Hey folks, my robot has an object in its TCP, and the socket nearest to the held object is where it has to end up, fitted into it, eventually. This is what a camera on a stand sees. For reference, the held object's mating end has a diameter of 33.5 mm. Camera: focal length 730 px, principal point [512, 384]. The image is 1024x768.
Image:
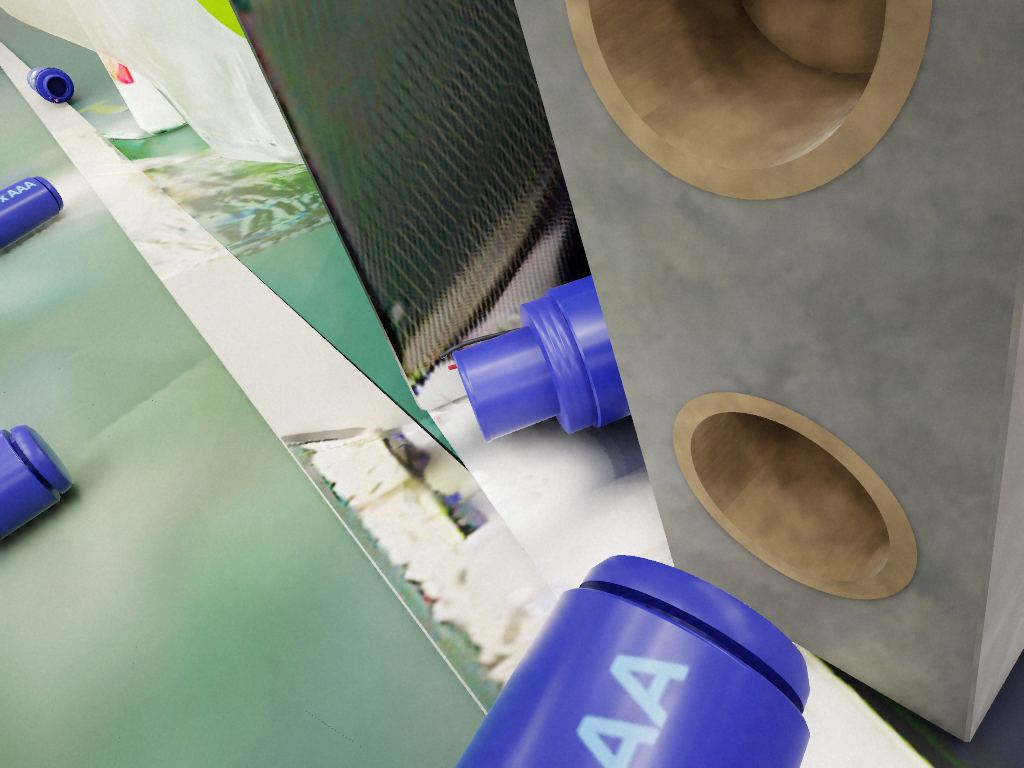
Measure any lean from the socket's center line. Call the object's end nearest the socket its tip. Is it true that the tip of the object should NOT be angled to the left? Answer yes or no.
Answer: yes
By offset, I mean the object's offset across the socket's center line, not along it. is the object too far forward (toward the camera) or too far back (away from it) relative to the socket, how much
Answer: too far forward, 15 mm
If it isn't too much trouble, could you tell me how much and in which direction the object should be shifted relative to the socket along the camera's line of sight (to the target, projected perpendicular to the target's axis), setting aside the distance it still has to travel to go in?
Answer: 15 mm away from the camera
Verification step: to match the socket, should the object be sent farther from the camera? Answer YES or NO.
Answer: YES
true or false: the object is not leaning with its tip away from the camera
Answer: true
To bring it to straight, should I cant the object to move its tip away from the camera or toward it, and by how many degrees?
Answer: Tip away from the camera, 3.9°
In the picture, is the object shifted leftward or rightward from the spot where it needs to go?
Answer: It's shifted rightward.
